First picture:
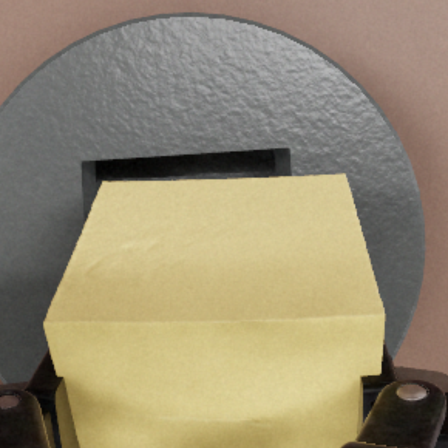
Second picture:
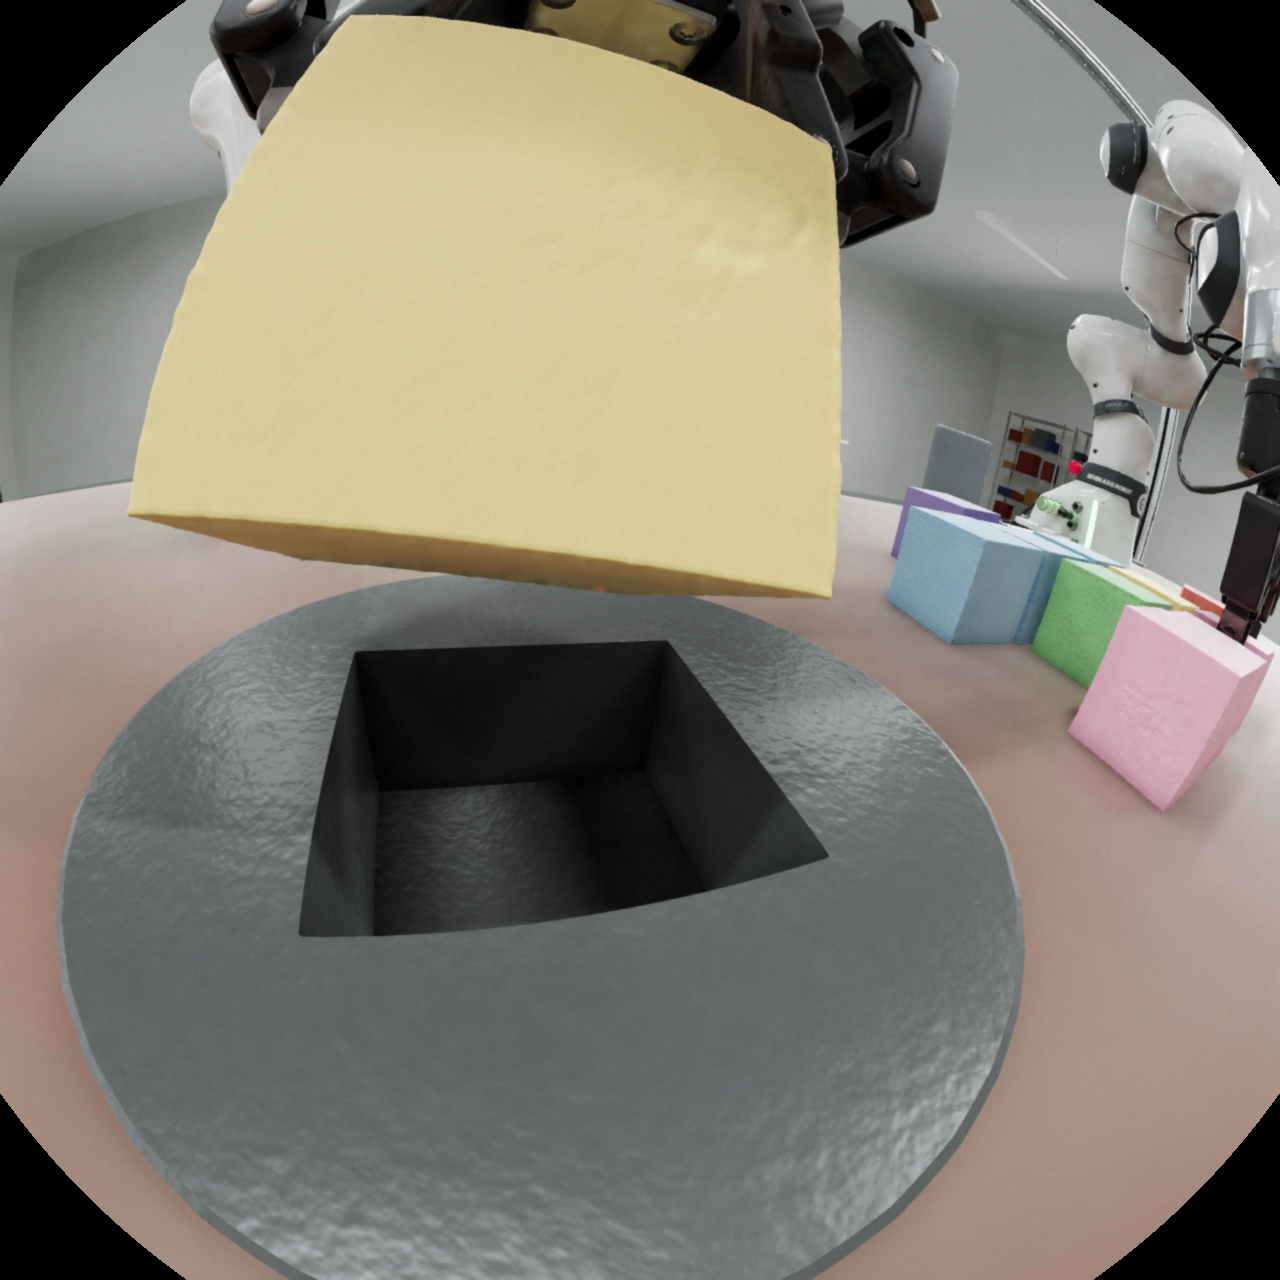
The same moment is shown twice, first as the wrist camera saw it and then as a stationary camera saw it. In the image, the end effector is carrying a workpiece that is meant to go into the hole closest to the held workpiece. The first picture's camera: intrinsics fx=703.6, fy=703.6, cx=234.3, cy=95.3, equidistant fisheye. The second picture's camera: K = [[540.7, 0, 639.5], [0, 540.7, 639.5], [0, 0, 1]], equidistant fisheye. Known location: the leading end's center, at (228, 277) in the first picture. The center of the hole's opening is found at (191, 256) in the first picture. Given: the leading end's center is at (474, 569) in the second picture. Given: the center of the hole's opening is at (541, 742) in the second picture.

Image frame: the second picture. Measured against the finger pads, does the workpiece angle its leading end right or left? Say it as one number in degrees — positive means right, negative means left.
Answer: 0
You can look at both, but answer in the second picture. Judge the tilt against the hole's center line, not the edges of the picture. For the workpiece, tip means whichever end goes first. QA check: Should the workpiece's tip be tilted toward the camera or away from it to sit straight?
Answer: The tip should be tilted 23° away from the camera.
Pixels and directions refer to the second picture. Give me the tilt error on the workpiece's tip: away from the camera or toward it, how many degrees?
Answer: Toward the camera, 23°
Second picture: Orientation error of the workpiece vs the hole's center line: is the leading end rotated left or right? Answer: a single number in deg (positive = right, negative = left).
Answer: -5
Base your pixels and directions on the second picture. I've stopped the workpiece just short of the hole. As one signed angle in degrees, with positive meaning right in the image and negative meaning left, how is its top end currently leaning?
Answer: 5°
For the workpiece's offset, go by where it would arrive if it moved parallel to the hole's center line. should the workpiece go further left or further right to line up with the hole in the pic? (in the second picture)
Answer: further right
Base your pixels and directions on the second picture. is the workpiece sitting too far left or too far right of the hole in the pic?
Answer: too far left
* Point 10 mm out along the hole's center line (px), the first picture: (192, 261)
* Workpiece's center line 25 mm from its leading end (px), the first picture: (225, 334)
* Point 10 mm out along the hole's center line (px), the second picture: (543, 685)
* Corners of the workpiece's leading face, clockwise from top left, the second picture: (121, 517), (836, 601), (625, 595), (300, 560)
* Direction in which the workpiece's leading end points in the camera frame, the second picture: [-0.11, 0.99, 0.04]
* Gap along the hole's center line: 26.6 mm
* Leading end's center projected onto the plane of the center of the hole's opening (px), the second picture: (478, 738)
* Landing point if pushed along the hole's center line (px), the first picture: (222, 260)
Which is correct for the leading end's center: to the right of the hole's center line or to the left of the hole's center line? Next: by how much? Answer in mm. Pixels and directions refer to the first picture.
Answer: 9.4 mm right
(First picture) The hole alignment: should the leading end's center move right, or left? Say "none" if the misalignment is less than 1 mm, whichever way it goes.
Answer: Left
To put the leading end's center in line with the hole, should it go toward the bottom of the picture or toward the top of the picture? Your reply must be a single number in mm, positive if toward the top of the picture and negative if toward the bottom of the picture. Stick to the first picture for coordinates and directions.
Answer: 1.3
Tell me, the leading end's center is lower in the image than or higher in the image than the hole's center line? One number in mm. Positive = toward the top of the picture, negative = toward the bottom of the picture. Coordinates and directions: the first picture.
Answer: -1.3
